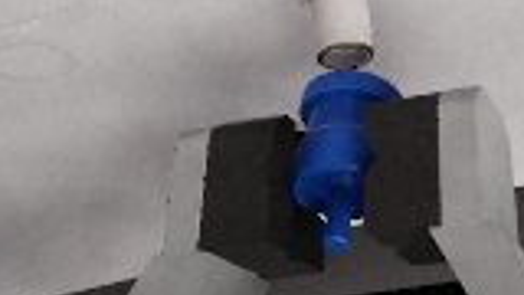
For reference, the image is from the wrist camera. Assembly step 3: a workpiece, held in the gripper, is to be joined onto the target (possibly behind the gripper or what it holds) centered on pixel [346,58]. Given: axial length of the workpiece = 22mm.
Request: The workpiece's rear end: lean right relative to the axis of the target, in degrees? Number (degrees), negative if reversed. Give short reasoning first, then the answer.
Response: Leading end at (353, 100)
20 mm back along its center line: (336, 230)
If it were straight, that would be at (372, 243)
The difference has a component of 32.6 px left
At about 7.9 px/mm, that's 32.6 / 7.9 = 4.1 mm
Its rear end leans asin(4.1 / 20) = 12° that way, so its leading end points right
=> -12

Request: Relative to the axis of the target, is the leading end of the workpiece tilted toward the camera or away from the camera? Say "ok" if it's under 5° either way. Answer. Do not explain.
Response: away
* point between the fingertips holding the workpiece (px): (345, 113)
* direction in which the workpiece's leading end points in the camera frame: [0.08, -0.71, 0.70]
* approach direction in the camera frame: [-0.14, -0.85, 0.51]
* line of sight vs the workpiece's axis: 54°
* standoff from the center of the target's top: 6.5 mm
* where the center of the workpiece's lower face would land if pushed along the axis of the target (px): (348, 58)
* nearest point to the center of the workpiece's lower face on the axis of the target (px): (351, 100)
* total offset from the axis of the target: 0.3 mm
